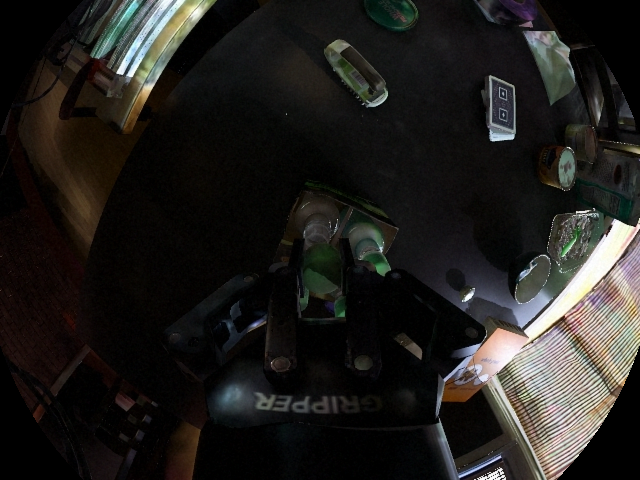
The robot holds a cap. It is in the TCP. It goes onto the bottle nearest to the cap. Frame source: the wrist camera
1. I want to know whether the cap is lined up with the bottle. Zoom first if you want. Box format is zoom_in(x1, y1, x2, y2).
zoom_in(260, 210, 360, 310)
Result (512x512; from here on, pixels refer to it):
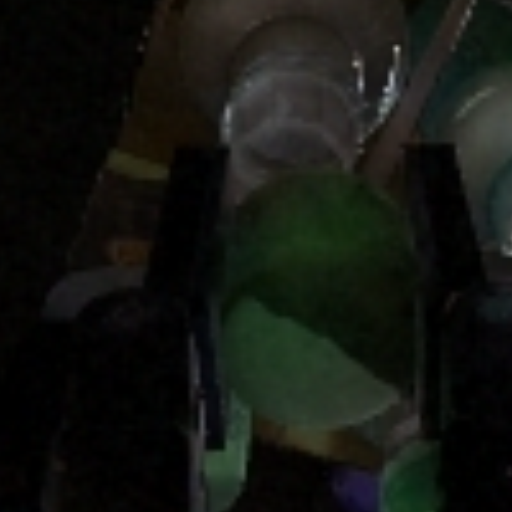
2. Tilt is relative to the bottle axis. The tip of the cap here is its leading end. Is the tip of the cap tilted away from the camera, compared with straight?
No
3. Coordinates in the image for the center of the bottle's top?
[289, 177]
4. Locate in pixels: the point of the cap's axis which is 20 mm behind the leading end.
[318, 337]
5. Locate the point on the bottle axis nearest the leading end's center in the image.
[285, 264]
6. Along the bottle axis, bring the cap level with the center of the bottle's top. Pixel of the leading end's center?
[316, 164]
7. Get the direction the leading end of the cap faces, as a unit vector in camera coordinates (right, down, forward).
[0.00, -0.44, 0.90]
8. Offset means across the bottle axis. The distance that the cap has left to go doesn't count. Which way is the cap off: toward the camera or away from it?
Toward the camera, 2.2 mm.
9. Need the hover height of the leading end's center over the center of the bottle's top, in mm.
29.4 mm
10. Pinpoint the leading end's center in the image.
[317, 250]
